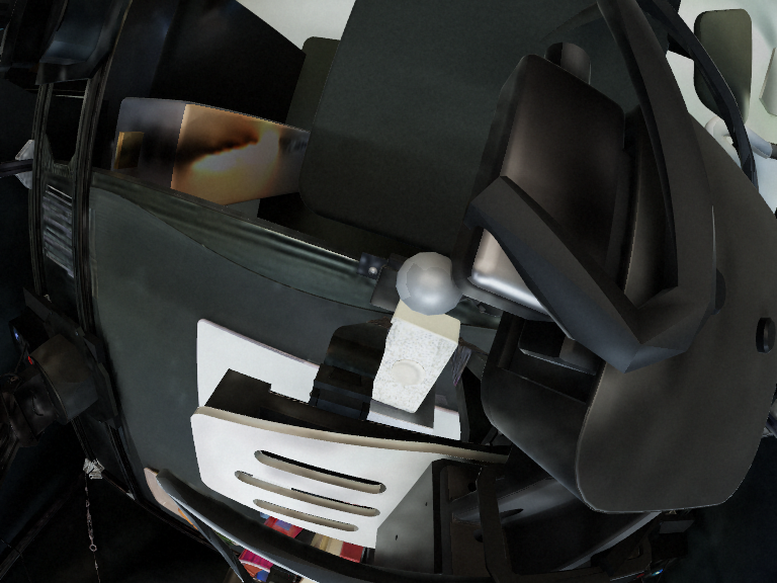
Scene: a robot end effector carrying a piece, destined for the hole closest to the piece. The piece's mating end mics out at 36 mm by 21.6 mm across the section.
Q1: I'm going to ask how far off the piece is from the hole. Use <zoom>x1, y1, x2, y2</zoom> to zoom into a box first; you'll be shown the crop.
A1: <zoom>260, 230, 490, 460</zoom>
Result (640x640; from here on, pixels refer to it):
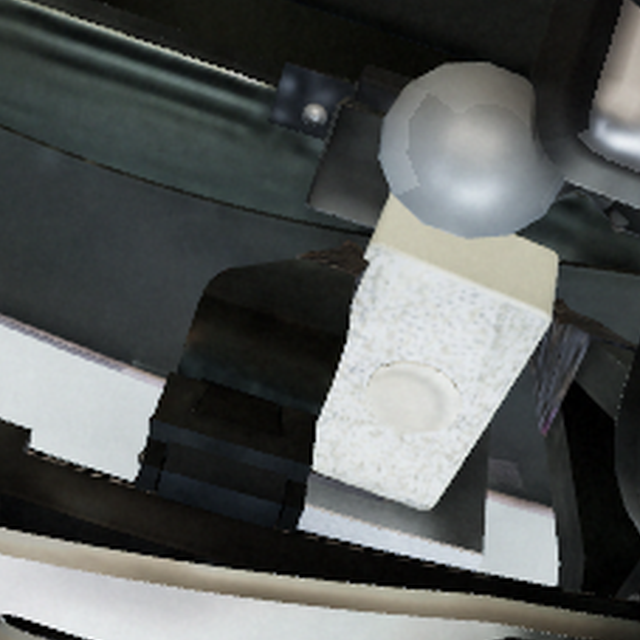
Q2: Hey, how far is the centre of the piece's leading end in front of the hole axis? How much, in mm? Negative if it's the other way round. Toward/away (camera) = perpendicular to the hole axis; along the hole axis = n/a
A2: 1.4
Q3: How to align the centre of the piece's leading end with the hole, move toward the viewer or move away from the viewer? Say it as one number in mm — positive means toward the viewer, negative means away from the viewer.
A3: -1.4
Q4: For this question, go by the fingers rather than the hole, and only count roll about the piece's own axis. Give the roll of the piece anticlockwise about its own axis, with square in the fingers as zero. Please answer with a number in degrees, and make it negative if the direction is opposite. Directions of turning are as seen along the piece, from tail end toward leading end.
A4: -8
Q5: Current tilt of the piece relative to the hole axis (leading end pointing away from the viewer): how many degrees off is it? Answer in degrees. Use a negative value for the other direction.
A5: 12
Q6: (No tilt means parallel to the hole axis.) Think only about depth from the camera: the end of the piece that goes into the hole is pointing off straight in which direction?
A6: Away from the camera
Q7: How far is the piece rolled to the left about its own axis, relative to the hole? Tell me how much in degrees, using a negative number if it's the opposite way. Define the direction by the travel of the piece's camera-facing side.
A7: 3
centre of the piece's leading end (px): (370,457)
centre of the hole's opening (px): (322,450)
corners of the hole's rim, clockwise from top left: (257,398), (404,444), (393,506), (232,456)
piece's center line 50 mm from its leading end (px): (434,313)
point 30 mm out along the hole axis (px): (353,353)
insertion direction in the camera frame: [-0.26, 0.90, 0.36]
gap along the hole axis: 4.0 mm
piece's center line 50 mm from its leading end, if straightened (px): (430,284)
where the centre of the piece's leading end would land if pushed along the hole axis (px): (366,469)
